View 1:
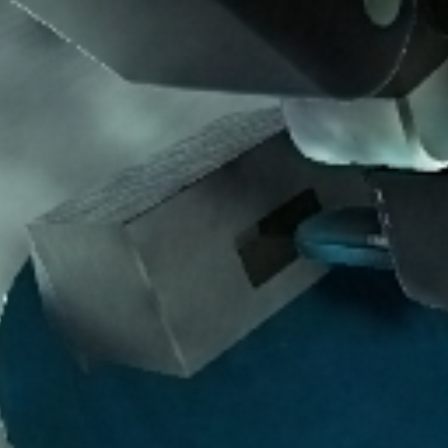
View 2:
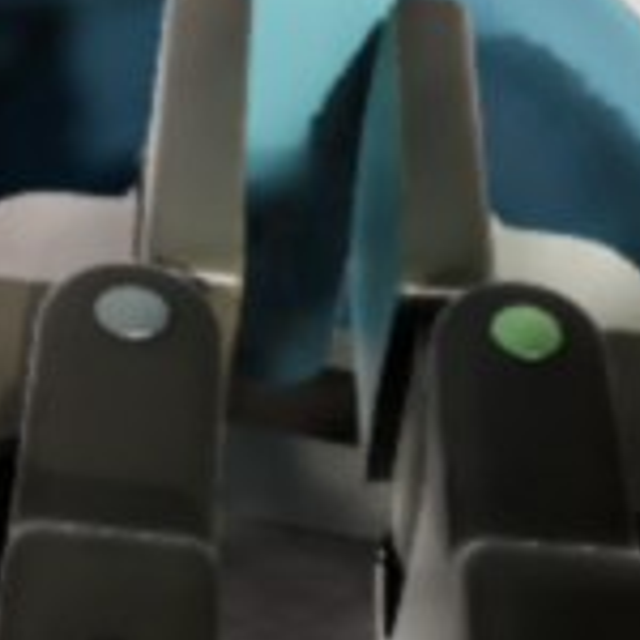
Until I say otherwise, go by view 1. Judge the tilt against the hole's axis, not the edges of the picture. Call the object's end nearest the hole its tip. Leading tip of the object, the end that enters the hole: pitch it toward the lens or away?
Away
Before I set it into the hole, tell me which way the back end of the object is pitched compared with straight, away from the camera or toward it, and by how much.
Away from the camera by 3.4°
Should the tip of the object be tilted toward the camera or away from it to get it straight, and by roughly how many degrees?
Away from the camera, 3.4°
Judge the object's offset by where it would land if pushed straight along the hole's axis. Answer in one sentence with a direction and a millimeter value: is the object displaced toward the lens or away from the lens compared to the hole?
It is displaced 2 mm away from the lens.
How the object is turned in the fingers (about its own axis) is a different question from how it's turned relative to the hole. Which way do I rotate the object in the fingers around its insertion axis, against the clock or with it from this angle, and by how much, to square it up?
Against the clock, 7.4°
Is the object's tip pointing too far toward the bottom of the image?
No
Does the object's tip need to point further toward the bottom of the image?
Yes
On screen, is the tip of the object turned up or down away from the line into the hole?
up
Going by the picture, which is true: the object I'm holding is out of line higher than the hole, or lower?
higher
